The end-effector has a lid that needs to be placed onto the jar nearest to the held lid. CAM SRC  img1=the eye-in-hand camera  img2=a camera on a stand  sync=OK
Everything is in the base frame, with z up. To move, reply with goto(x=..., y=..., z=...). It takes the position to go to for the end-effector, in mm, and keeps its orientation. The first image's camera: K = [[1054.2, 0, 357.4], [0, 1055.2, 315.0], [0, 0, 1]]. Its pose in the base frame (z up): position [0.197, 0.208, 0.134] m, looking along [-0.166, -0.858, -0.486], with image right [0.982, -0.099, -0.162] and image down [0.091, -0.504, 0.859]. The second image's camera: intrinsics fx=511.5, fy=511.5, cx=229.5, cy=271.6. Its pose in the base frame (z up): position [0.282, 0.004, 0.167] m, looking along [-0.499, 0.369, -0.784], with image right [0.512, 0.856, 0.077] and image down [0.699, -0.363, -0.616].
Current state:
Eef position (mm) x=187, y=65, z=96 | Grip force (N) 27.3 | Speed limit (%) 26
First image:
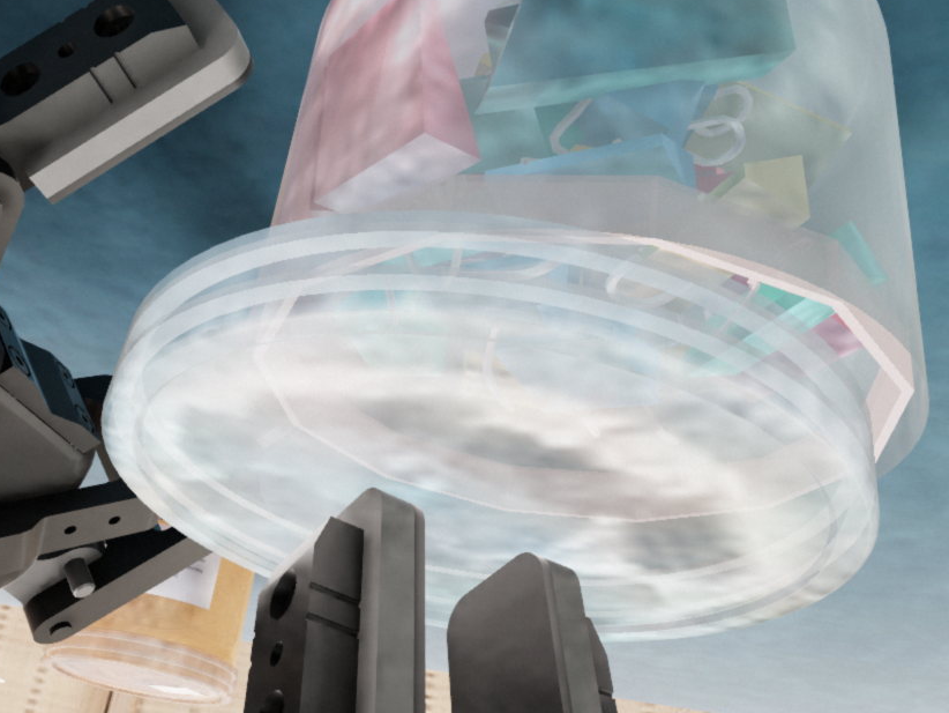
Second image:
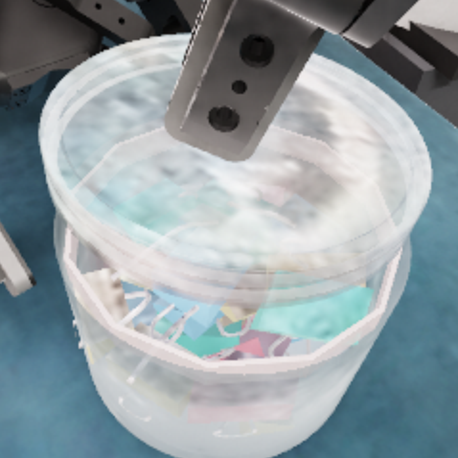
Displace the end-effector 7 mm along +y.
goto(x=187, y=72, z=96)
